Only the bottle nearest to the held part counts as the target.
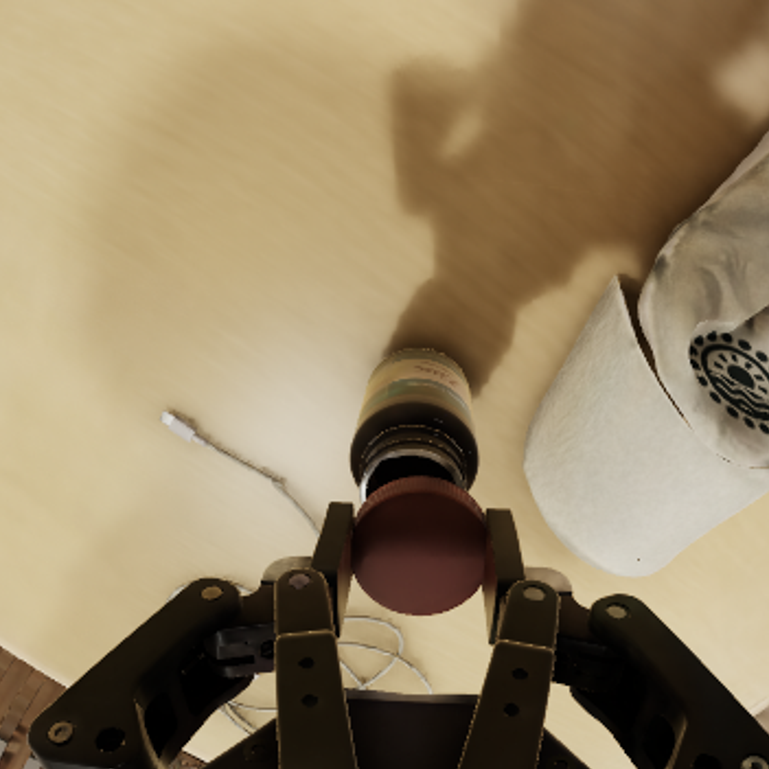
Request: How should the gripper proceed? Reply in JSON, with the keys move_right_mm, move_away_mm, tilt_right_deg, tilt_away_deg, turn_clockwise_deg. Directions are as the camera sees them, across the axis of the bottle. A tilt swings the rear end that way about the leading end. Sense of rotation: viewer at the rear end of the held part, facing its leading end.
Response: {"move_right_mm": -3.4, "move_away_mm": -0.3, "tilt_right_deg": 0, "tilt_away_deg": 9, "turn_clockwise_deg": 0}
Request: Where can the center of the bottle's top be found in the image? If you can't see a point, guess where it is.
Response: [411, 496]
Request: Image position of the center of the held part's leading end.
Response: [420, 540]
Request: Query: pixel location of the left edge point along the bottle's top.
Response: [358, 494]
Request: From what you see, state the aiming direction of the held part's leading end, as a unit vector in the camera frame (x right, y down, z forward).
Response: [0.05, -0.39, 0.92]
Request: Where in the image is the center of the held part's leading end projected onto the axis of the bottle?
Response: [409, 538]
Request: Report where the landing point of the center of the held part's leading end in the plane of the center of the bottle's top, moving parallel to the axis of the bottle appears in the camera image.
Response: [422, 497]
